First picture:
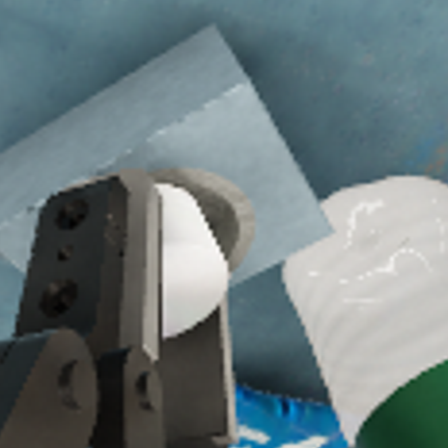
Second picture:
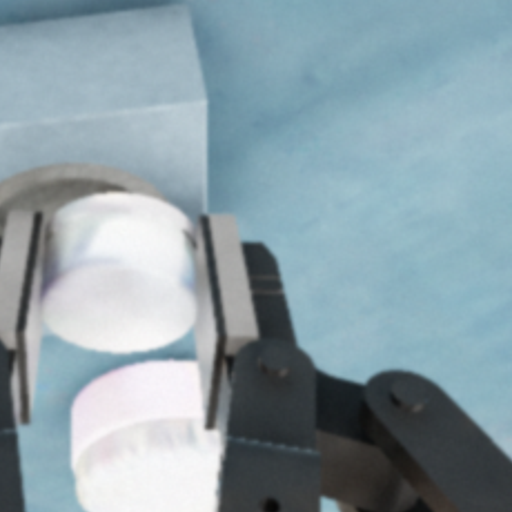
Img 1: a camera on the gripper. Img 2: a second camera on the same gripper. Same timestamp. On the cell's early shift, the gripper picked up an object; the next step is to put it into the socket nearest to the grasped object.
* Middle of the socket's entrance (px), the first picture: (167, 241)
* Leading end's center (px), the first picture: (138, 231)
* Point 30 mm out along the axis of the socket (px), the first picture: (195, 347)
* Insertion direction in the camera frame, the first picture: [-0.16, -0.57, 0.80]
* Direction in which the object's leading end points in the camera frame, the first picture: [-0.24, -0.62, 0.75]
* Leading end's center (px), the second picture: (120, 236)
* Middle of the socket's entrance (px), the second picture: (71, 237)
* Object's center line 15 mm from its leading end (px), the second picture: (118, 297)
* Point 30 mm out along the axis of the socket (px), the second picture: (77, 359)
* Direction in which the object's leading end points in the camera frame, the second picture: [0.07, -0.80, 0.60]
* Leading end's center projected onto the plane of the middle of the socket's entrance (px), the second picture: (119, 223)
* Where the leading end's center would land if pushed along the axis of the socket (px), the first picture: (136, 221)

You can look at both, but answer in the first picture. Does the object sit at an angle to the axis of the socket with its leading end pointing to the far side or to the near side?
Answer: Near side

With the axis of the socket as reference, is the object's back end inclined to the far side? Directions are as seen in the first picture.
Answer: Yes

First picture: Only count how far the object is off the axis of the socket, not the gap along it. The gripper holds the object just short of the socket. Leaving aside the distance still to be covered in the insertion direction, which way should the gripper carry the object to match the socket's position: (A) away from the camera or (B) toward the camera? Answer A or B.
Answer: A

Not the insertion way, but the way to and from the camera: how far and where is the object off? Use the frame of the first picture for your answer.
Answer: 8.5 mm too close to the camera

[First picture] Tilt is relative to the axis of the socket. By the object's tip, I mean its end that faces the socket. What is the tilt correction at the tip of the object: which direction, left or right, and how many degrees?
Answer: Right, 4°

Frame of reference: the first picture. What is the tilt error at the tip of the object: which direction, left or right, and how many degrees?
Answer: Left, 4°

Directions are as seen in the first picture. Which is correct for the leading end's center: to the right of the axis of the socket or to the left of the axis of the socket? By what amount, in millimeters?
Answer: Left, 6.2 mm

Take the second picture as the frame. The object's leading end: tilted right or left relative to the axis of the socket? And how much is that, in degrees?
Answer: Right, 6°
